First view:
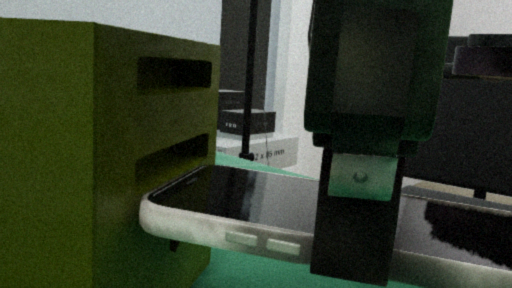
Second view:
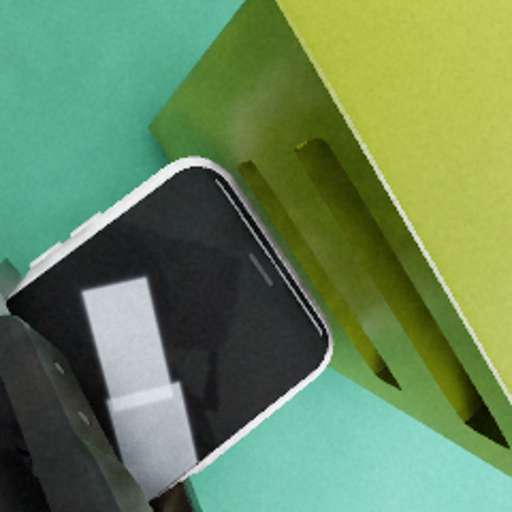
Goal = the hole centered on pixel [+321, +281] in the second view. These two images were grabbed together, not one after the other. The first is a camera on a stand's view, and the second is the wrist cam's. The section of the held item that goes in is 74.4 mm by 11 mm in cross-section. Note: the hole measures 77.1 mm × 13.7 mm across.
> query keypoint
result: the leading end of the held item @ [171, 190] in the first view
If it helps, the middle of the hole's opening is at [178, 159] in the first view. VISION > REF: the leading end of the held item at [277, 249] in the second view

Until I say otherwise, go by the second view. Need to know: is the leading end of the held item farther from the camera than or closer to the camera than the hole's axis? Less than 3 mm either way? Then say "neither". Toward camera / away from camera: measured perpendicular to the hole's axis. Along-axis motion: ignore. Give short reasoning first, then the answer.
The second view: leading end at [277, 249], hole at [321, 281]
The first view: leading end at [171, 190], hole at [178, 159]
Let g be the gap along the axis, d the offset away from the second view's camera, and s the offset downward in the second view
s ≈ -14.4 mm
In the second view it looks 3.3 mm out along the axis: 0.95 g + 0.3 d + 0.02 s = 3.3
In the first view it looks 12.4 mm across the axis (down is positive): 0.83 d - 0.55 s = 12.4
Solving: g = 2.1 mm, d = 5.4 mm
=> Farther
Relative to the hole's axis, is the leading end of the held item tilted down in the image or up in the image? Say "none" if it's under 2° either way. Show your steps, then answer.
Leading end at [277, 249]
50 mm back along its center line: [137, 357]
If it were straight, that would be at [138, 360]
The difference has a component of 4.1 px up in the image
At about 3.62 px/mm, that's 4.1 / 3.62 = 1.1 mm
Its rear end leans asin(1.1 / 50) = 1° that way, so its leading end points down in the image
=> none
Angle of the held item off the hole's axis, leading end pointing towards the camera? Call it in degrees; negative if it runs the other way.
+3
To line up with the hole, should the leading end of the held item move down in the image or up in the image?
Down
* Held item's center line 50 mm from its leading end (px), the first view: [296, 212]
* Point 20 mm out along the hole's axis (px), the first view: [224, 164]
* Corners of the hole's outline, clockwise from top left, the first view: [135, 159], [208, 131], [207, 158], [134, 199]
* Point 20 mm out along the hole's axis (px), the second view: [264, 327]
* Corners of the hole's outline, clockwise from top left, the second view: [233, 165], [252, 159], [405, 393], [375, 376]
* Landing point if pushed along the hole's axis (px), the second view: [283, 245]
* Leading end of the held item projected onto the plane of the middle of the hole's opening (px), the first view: [166, 189]
